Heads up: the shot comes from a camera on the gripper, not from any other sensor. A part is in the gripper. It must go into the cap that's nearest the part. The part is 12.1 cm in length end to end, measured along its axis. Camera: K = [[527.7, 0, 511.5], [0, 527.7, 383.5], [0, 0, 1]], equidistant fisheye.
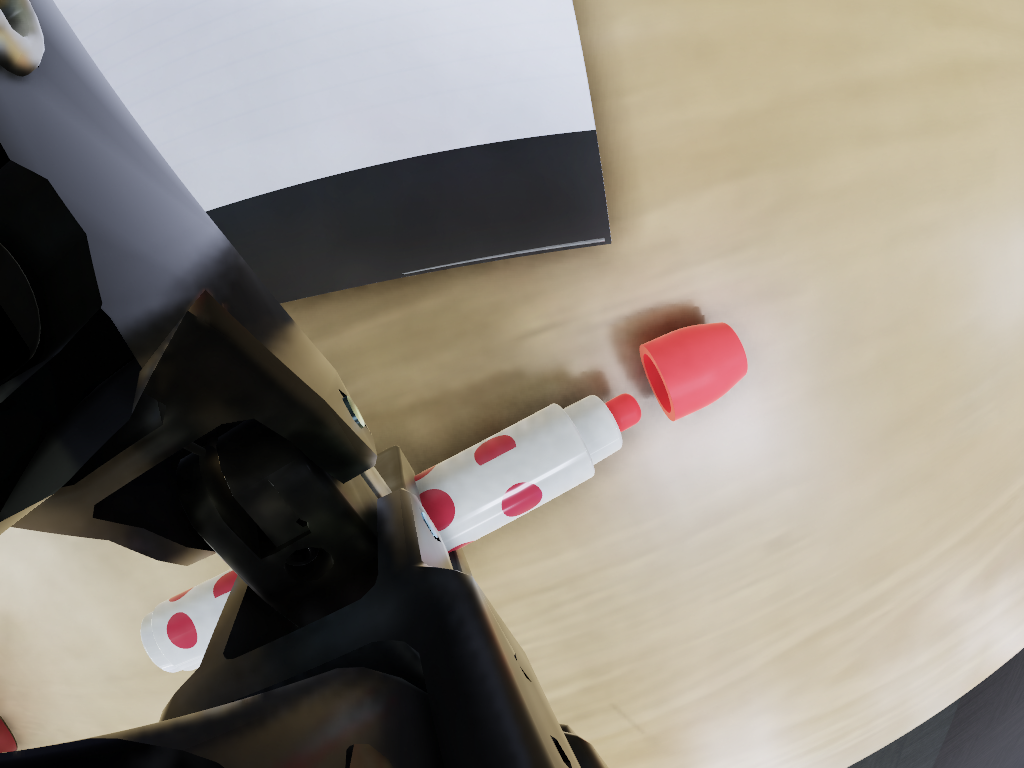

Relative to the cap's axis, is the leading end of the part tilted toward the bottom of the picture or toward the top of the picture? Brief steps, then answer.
Leading end at (635, 404)
50 mm back along its center line: (420, 520)
If it were straight, that would be at (419, 495)
The difference has a component of 22.8 px toward the bottom of the picture
At about 4.8 px/mm, that's 22.8 / 4.8 = 4.8 mm
Its tail end leans asin(4.8 / 50) = 6° that way, so its leading end points toward the top of the picture
Answer: up

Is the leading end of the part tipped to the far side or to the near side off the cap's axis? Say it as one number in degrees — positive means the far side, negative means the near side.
11

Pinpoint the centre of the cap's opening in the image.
(657, 383)

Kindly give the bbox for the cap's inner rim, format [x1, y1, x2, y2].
[643, 353, 671, 412]

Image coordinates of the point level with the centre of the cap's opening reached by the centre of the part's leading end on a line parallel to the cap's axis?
(661, 393)
